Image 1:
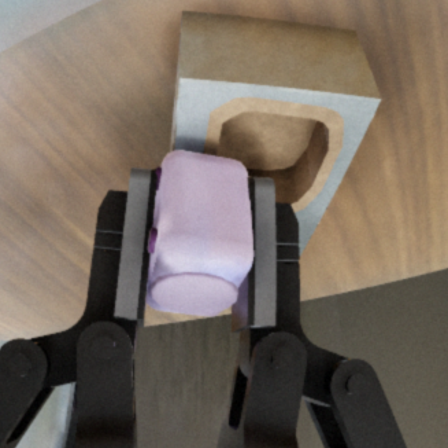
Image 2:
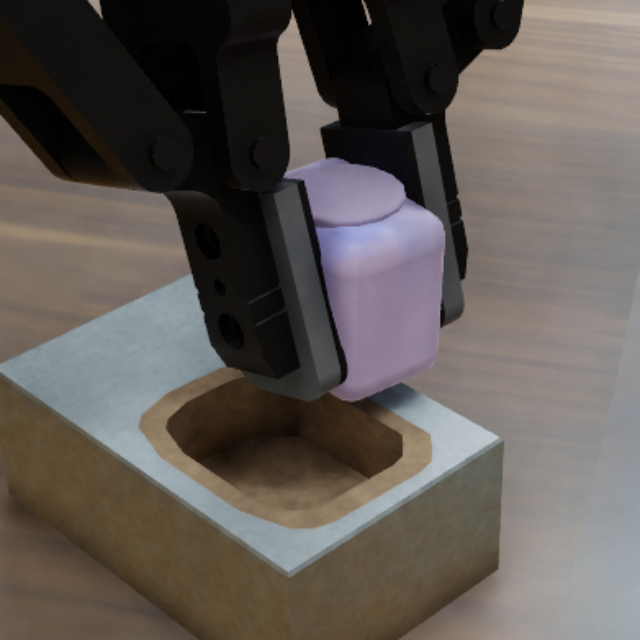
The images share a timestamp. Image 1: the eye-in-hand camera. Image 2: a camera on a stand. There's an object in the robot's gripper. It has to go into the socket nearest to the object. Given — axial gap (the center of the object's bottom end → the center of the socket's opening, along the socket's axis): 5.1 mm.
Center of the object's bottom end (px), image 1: (196, 186)
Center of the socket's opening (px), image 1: (268, 164)
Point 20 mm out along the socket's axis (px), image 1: (274, 226)
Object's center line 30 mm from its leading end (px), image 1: (194, 284)
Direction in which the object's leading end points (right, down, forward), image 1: [0.07, -0.77, 0.63]
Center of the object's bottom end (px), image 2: (340, 354)
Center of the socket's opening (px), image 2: (281, 436)
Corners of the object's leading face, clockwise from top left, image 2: (247, 336), (332, 300), (436, 372), (349, 414)
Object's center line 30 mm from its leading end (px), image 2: (340, 208)
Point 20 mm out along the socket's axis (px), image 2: (276, 338)
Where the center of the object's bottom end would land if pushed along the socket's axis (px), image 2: (341, 377)
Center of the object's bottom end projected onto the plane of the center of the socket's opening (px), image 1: (196, 171)
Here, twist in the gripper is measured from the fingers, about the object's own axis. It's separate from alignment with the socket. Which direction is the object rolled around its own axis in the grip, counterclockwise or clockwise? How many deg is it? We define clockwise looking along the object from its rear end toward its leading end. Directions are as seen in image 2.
Clockwise, 6°
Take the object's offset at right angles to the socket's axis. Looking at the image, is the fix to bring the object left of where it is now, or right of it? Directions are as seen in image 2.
The fix is to bring it left.
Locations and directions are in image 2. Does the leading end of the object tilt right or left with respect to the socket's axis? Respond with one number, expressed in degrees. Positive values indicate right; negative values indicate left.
-1
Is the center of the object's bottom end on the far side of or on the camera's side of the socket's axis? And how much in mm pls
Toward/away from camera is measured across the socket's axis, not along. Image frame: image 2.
Far side, 17 mm
